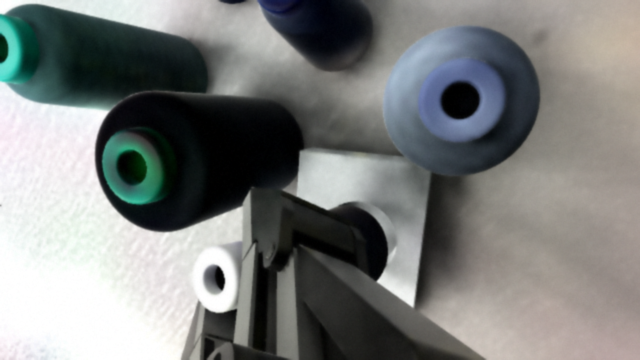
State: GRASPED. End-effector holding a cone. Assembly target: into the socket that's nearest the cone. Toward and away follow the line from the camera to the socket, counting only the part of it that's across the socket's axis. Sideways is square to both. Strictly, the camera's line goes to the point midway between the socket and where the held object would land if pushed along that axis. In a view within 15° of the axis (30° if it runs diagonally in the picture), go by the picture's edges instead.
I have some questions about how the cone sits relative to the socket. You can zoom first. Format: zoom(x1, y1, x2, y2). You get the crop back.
zoom(190, 80, 470, 360)
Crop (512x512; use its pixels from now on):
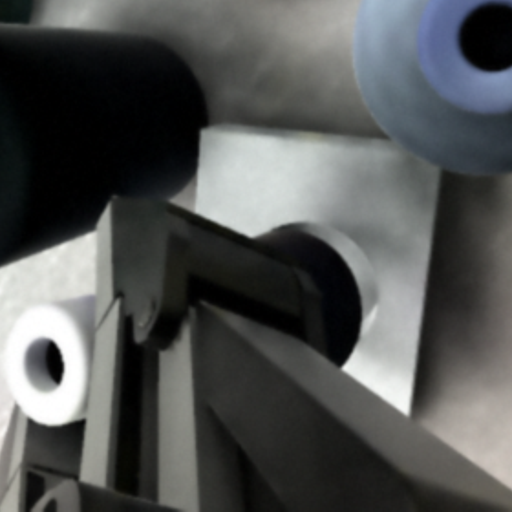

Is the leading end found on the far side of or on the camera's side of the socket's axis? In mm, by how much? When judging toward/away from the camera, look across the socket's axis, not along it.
2.9 mm to the camera's side

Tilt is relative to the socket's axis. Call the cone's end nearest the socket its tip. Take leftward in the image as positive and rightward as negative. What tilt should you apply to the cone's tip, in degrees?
19°

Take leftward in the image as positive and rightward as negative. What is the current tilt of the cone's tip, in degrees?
-19°

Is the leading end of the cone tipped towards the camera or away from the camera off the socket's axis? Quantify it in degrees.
2° away

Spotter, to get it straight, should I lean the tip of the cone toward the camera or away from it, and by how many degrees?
Toward the camera, 2°

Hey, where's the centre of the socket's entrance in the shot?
[306, 291]

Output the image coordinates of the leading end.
[291, 306]

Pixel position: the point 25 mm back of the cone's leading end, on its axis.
[246, 317]

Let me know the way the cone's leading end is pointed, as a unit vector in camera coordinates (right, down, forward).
[0.52, 0.05, 0.86]

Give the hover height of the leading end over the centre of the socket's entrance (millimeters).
24.2

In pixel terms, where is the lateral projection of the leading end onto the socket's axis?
[290, 317]

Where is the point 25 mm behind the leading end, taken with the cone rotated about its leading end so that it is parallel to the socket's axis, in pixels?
[271, 339]

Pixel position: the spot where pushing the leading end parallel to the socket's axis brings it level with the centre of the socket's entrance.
[307, 281]
